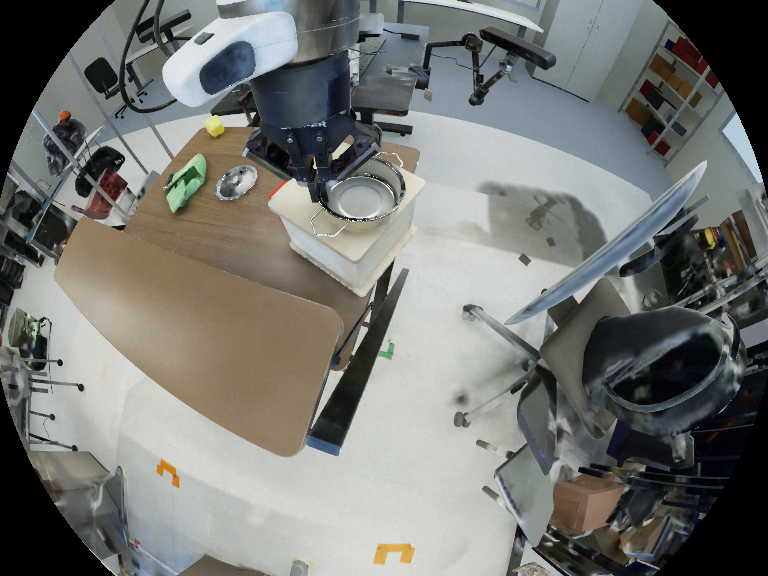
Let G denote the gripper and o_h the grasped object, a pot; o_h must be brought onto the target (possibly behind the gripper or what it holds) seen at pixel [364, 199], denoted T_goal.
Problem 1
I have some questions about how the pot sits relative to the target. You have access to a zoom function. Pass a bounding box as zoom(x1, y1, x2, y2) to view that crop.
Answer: zoom(220, 100, 440, 320)
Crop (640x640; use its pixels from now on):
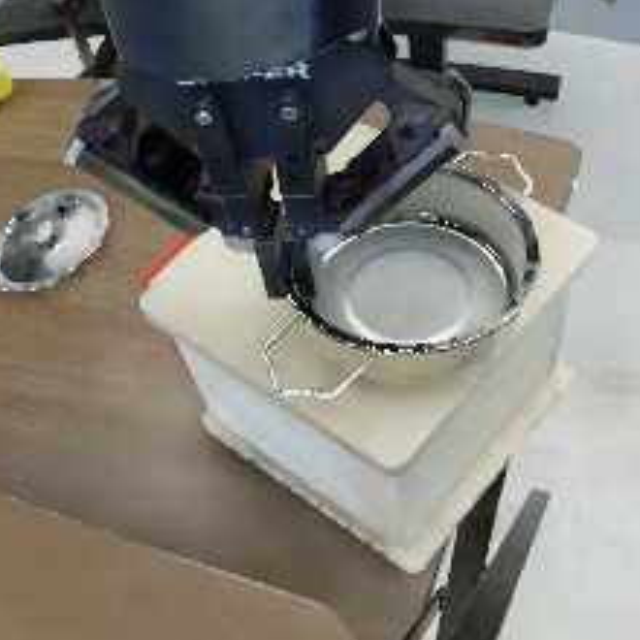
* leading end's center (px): [408, 295]
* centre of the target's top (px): [421, 288]
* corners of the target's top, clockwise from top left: [218, 359], [440, 154], [606, 235], [396, 476]
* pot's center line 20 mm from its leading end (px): [408, 264]
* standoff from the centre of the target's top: 3 mm
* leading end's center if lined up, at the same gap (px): [420, 284]
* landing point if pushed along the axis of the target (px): [408, 300]
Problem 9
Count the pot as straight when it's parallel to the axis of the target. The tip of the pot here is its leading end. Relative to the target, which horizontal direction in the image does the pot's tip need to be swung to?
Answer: Right
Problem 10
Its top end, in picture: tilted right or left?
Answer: right
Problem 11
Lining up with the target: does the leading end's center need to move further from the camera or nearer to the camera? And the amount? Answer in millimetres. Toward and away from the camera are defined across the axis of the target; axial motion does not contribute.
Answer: 6 mm further
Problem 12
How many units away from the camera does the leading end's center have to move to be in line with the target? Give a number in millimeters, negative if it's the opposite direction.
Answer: 6
